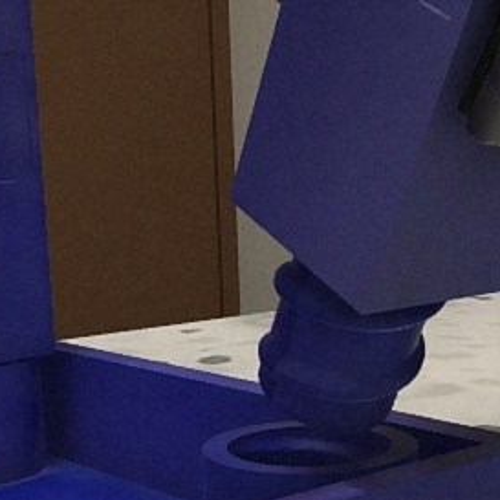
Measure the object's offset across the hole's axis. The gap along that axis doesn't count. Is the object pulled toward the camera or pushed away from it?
pulled
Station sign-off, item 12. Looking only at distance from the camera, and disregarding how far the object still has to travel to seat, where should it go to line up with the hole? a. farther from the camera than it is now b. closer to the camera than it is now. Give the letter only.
a
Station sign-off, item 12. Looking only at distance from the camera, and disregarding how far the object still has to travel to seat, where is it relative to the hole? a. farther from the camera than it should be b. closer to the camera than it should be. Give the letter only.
b
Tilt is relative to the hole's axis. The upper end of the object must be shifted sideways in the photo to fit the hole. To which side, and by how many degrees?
Left, 17°
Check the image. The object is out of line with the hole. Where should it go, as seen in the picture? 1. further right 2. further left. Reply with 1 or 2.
2
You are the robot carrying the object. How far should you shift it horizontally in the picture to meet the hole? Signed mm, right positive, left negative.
-2.3 mm
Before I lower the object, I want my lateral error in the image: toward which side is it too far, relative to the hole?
The right.
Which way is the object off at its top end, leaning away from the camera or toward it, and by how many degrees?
Toward the camera, 21°
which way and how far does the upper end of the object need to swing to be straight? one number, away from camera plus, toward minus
+21°
